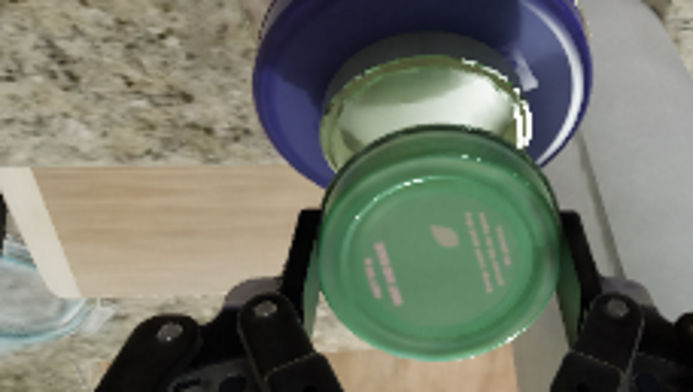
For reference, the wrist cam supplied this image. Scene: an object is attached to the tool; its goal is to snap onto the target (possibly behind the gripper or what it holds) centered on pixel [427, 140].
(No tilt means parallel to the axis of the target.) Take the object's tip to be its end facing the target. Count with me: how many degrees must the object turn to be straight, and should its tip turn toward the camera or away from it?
19 degrees, toward the camera.
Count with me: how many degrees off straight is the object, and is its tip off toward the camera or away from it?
19 degrees, away from the camera.
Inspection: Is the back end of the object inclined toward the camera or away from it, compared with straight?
The back end is inclined 19° toward the camera.
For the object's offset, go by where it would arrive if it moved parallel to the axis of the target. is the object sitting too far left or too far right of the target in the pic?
too far right
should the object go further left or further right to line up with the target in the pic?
further left
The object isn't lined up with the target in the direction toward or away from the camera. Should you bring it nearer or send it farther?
Nearer
